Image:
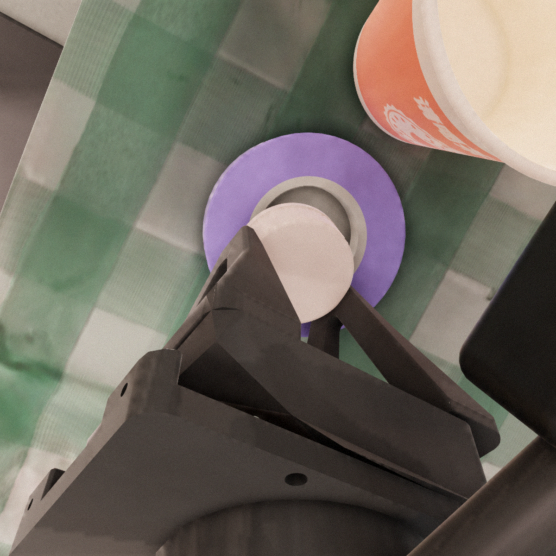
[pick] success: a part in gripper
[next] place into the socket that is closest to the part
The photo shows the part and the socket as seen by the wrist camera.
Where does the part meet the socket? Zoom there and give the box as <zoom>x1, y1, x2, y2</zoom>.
<zoom>140, 130, 400, 390</zoom>
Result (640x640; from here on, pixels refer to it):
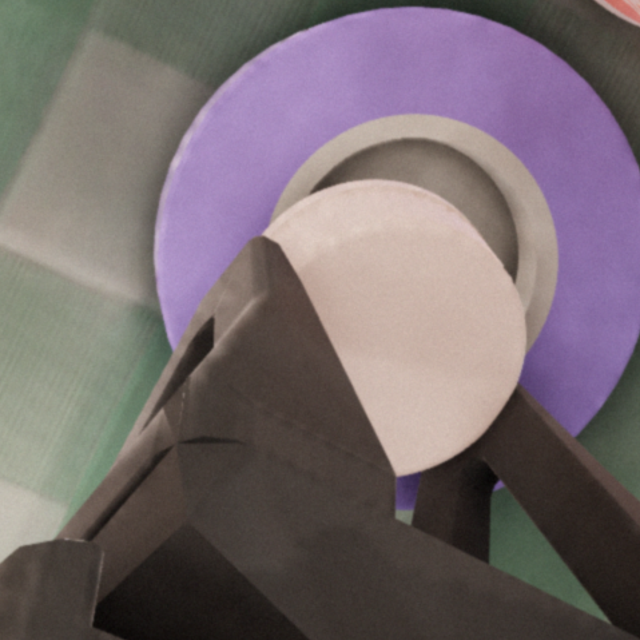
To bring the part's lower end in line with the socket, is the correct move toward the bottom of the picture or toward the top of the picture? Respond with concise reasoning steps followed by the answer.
Leading end at (366, 310), socket at (412, 267)
Gap along the axis ≈ 15.4 mm
Pushed straight in, it lands at (348, 295)
Its miss has a component of 27.1 px toward the bottom of the picture
Scale that way ≈ 6.56 px/mm
Offset = 27.1 / 6.56 = 4.1 mm
Final answer: up
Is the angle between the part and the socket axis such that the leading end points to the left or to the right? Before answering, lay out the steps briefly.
Leading end at (366, 310)
10 mm back along its center line: (382, 337)
If it were straight, that would be at (379, 321)
The difference has a component of 3.3 px to the right
At about 7.34 px/mm, that's 3.3 / 7.34 = 0.4 mm
Its back end leans asin(0.4 / 10) = 2° that way, so its leading end points to the left
Final answer: left
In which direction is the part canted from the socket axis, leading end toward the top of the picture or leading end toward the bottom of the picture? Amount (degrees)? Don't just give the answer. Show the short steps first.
Leading end at (366, 310)
10 mm back along its center line: (382, 337)
If it were straight, that would be at (379, 321)
The difference has a component of 16.1 px toward the bottom of the picture
At about 7.36 px/mm, that's 16.1 / 7.36 = 2.2 mm
Its back end leans asin(2.2 / 10) = 13° that way, so its leading end points toward the top of the picture
Final answer: up, 13°
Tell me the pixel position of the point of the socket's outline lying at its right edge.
(536, 264)
